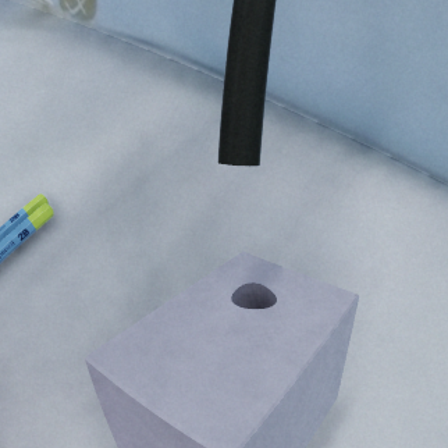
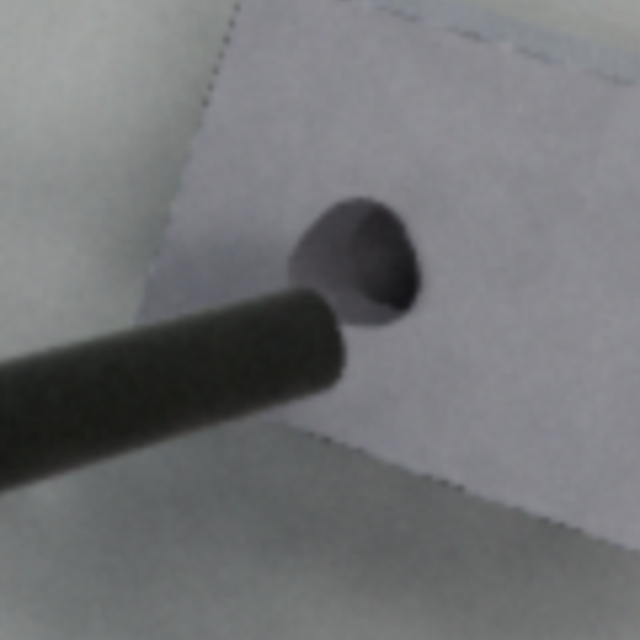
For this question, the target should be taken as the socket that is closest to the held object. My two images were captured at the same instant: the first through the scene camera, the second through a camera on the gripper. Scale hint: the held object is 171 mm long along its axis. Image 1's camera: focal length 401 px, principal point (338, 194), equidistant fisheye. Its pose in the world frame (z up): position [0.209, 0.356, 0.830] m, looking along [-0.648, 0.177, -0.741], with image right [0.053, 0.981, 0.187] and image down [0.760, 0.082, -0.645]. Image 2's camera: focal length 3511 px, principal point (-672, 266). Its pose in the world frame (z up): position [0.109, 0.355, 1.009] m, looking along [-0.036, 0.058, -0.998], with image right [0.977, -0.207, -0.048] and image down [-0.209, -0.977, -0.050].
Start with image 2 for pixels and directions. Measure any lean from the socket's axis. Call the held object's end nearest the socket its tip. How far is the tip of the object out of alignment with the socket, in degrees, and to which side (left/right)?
9.7 degrees, right
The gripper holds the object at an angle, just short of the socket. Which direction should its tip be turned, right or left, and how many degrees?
Left, 9.7 degrees
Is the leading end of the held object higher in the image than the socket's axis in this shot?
No
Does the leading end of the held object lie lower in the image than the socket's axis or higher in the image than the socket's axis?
Lower
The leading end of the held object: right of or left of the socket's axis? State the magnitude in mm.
Right, 3 mm
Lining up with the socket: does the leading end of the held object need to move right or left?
Left
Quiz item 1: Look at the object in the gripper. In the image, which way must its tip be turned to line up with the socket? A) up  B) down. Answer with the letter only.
B
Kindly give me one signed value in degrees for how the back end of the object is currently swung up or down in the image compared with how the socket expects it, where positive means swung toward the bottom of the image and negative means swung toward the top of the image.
+3.3°
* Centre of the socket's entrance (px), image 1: (253, 296)
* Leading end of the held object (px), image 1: (238, 163)
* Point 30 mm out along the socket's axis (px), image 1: (263, 155)
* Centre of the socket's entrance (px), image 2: (355, 265)
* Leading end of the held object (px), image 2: (293, 343)
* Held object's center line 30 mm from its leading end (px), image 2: (72, 406)
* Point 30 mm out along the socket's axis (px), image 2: (241, 290)
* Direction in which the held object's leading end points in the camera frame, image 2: [0.64, -0.11, 0.76]
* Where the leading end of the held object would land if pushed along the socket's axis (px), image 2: (399, 313)
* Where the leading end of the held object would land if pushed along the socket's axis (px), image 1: (233, 301)
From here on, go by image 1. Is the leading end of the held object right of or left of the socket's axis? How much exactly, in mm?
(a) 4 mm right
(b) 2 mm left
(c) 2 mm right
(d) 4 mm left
d
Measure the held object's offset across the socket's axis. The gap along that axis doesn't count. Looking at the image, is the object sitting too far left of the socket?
Yes
